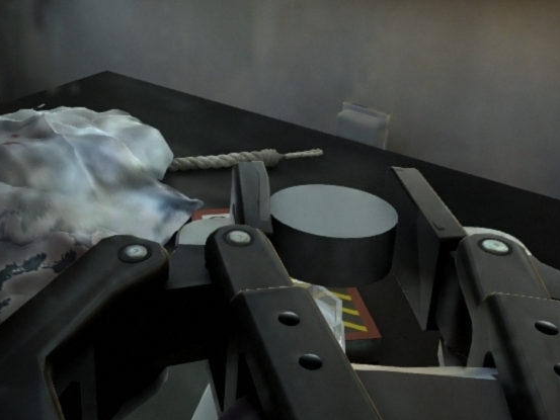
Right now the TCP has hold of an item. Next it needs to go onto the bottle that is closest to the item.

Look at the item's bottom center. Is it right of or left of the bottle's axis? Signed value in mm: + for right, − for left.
6

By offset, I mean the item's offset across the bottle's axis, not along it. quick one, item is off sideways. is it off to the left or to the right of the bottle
to the right

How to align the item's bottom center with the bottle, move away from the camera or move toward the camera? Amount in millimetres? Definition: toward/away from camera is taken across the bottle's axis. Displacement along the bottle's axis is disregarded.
away, 7 mm

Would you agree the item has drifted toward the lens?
Yes

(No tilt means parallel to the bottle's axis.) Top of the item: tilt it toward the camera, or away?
Toward

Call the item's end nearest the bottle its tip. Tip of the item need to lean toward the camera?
No
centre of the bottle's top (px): (296, 305)
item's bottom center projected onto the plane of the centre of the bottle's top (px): (320, 324)
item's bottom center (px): (327, 255)
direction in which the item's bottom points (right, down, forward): [-0.02, 0.95, 0.32]
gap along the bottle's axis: 20 mm
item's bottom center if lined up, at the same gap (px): (301, 237)
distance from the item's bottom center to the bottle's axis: 9 mm
